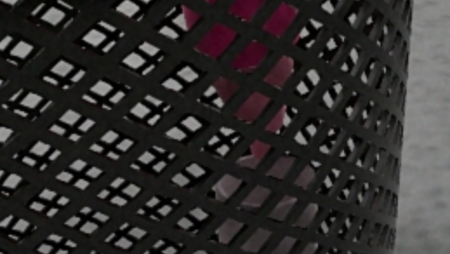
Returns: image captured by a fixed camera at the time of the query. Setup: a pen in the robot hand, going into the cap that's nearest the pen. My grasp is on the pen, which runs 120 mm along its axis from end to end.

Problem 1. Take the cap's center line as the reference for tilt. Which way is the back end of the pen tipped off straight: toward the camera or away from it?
The back end is tipped toward the camera.
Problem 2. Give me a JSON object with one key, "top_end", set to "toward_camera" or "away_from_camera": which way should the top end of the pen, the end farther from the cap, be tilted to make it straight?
{"top_end": "away_from_camera"}
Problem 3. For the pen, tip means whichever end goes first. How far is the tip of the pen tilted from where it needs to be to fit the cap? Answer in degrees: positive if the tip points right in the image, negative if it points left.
+5.5°
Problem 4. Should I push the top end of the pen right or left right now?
Right
